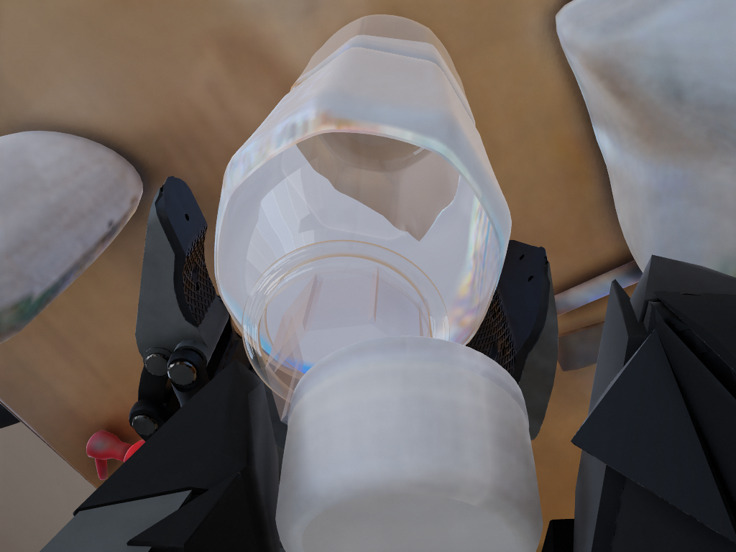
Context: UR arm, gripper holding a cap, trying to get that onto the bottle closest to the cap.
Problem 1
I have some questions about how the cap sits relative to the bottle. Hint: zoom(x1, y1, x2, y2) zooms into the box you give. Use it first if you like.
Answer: zoom(220, 102, 670, 552)
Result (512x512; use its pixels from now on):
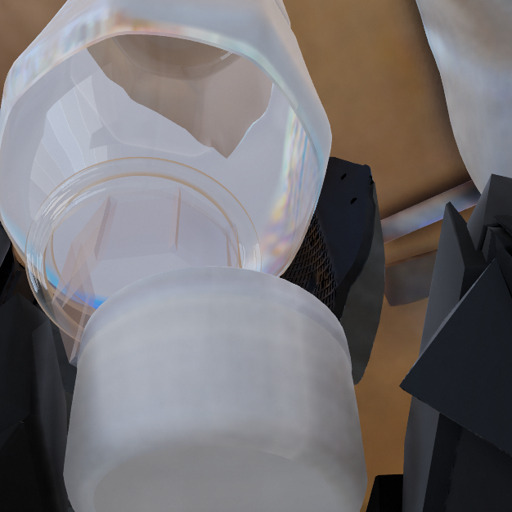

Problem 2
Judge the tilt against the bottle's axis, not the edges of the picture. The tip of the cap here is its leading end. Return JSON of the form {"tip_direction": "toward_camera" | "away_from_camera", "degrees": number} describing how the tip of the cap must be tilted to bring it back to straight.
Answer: {"tip_direction": "away_from_camera", "degrees": 12}

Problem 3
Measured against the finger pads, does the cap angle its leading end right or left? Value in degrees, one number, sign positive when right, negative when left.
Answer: 0

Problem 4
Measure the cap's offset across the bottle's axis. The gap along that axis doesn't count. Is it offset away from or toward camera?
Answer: Toward
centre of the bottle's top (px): [151, 325]
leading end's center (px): [212, 355]
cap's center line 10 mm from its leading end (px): [213, 436]
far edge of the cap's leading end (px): [204, 427]
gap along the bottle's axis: 5.7 mm
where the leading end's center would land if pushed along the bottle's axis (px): [212, 323]
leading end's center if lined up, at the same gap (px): [147, 357]
